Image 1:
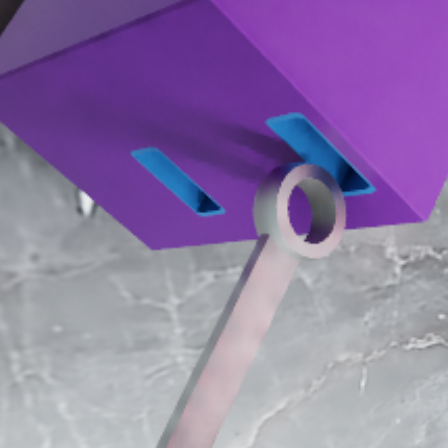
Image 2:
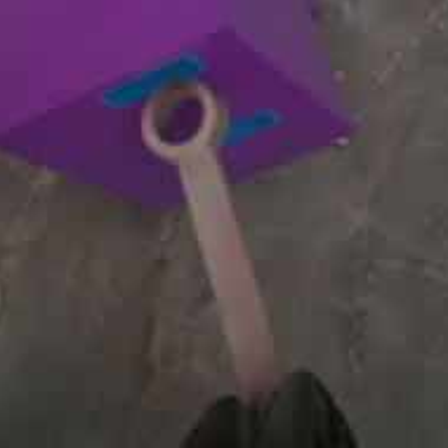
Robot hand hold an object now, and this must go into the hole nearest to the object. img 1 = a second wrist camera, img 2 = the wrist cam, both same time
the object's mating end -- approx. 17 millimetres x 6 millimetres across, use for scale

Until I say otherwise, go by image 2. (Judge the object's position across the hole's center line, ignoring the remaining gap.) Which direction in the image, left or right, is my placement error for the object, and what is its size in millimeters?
Right, 4.0 mm
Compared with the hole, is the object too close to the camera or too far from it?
Too far
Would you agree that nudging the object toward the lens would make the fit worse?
No
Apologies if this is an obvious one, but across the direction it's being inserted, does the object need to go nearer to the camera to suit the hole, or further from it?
nearer
